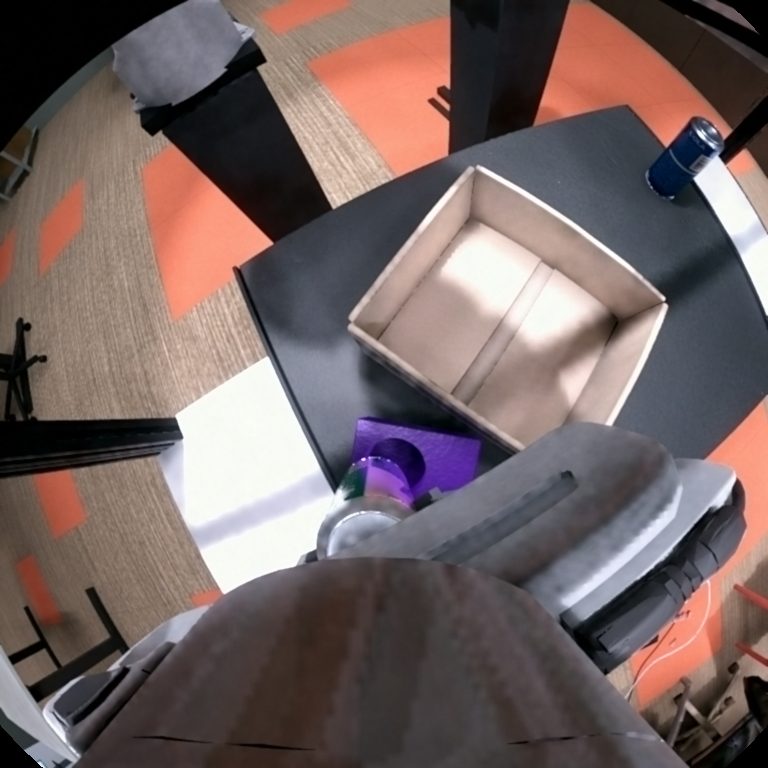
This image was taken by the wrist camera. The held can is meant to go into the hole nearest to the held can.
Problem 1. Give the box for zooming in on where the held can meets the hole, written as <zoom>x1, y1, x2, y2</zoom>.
<zoom>260, 380, 450, 570</zoom>
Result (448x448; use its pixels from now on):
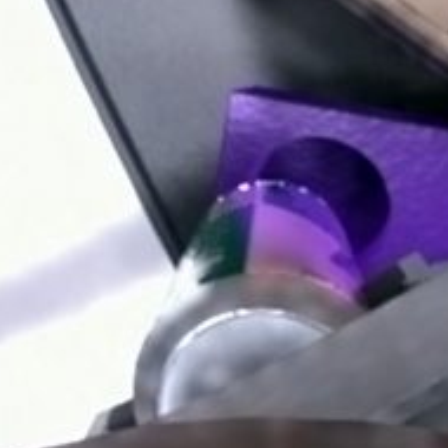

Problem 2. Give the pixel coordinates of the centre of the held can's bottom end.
(270, 254)

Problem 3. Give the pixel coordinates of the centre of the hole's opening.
(315, 210)

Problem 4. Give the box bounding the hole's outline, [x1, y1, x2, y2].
[241, 136, 390, 282]

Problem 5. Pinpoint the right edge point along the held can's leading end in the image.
(346, 254)

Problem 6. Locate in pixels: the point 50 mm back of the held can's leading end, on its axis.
(268, 294)

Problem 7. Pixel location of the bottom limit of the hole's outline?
(315, 282)

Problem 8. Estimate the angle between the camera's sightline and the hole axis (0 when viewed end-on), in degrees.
12 degrees

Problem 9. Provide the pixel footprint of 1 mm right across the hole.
2.7

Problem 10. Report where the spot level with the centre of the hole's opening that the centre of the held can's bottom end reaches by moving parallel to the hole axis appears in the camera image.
(281, 238)

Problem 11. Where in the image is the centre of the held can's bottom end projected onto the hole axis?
(307, 224)

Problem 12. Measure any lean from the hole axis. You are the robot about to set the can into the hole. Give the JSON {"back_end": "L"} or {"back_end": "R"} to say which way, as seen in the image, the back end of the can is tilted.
{"back_end": "R"}

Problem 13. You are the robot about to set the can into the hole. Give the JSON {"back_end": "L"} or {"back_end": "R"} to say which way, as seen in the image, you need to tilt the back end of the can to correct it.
{"back_end": "L"}

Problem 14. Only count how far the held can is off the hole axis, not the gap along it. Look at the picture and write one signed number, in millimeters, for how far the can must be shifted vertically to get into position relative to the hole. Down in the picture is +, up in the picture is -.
-10.9 mm

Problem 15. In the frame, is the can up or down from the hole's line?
It's down from the line in the frame.
